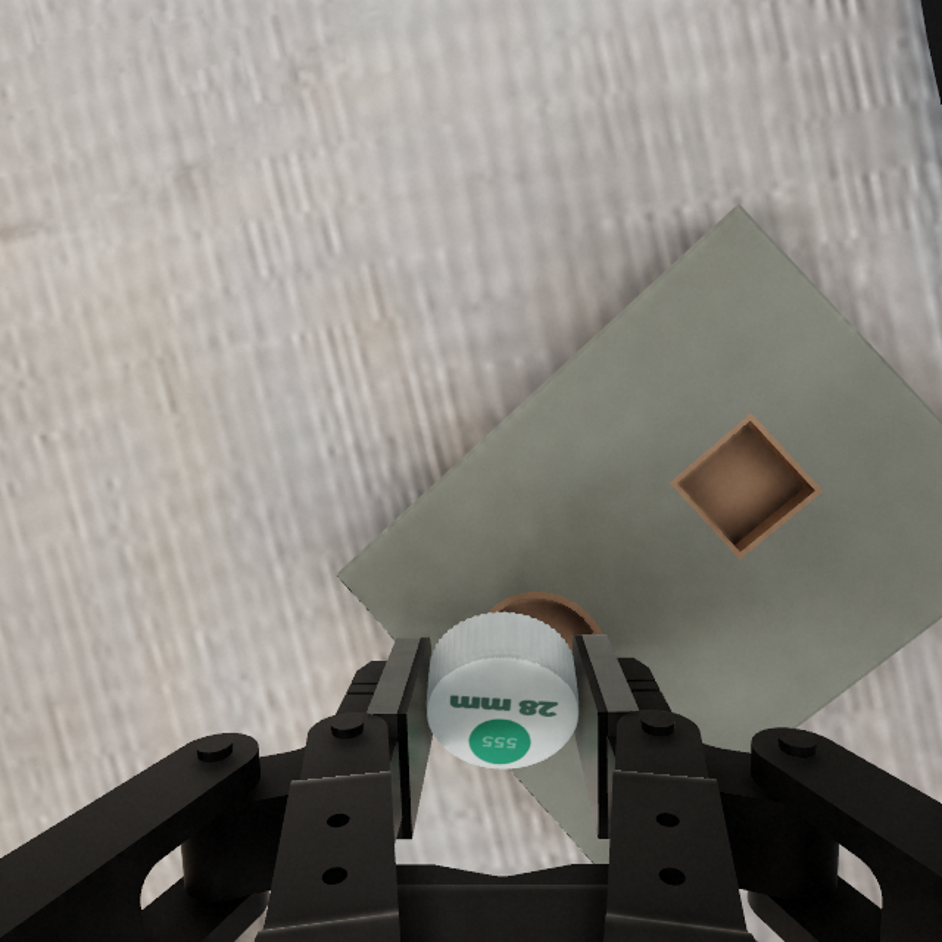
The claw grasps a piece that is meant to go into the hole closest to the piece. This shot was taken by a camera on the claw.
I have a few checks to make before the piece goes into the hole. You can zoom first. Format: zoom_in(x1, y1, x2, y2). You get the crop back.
zoom_in(320, 460, 690, 830)
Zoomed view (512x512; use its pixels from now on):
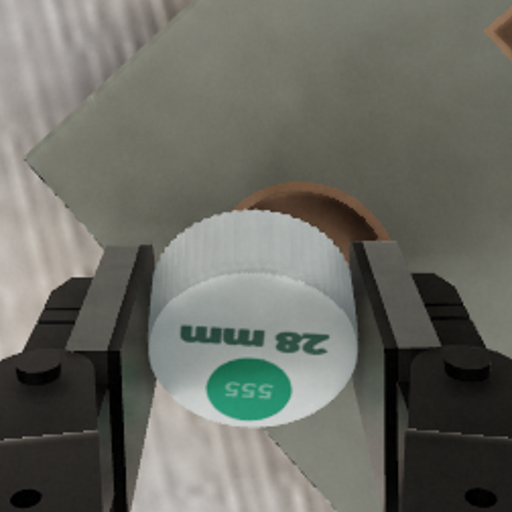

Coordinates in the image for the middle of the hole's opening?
(302, 276)

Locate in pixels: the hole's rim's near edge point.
(321, 194)

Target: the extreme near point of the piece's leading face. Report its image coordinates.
(275, 210)

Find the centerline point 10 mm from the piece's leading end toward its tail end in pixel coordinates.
(252, 337)

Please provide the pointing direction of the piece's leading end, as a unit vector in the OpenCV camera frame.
[0.03, -0.44, 0.90]

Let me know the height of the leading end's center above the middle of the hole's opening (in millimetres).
32

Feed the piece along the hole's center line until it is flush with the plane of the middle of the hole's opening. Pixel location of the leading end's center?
(270, 228)

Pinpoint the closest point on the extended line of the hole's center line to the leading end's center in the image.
(290, 347)

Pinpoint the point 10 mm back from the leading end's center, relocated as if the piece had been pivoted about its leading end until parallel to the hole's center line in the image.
(244, 315)

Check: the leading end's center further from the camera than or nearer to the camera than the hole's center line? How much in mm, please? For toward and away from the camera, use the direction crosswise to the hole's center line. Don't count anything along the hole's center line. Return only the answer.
7 mm nearer

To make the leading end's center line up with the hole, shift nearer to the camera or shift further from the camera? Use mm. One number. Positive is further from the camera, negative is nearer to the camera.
7

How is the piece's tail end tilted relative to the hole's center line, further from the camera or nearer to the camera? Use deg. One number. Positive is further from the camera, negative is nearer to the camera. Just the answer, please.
19
